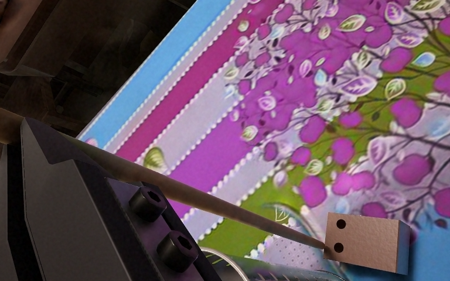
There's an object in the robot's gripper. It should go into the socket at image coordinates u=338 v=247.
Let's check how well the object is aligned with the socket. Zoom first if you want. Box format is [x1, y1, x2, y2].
[290, 181, 390, 281]
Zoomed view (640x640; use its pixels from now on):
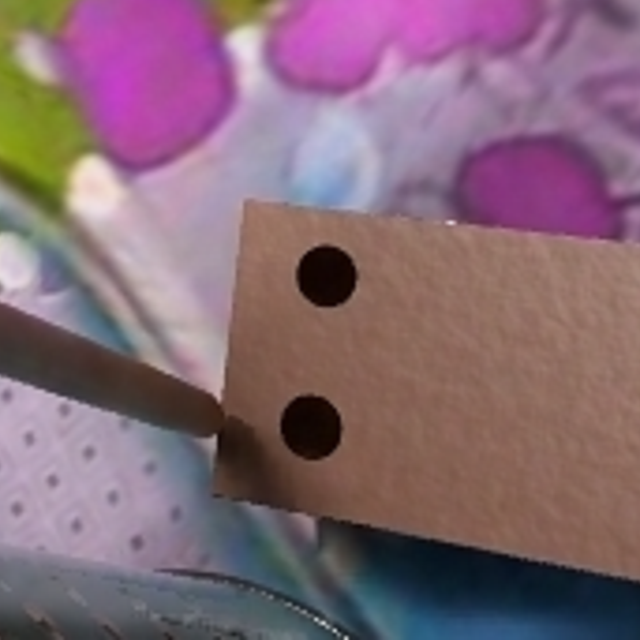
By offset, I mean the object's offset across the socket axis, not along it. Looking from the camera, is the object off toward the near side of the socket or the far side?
Far side
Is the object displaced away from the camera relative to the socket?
Yes
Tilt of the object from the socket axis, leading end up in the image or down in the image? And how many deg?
Down, 2°
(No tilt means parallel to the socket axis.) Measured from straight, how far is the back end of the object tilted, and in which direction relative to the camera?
4°, toward the camera
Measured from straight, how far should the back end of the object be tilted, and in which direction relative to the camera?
4°, away from the camera
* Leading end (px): [209, 418]
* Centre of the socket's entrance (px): [311, 427]
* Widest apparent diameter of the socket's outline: 67 px
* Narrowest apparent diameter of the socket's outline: 61 px
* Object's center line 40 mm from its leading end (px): [71, 366]
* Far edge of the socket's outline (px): [280, 419]
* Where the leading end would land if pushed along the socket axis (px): [222, 421]
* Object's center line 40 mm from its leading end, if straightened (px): [39, 375]
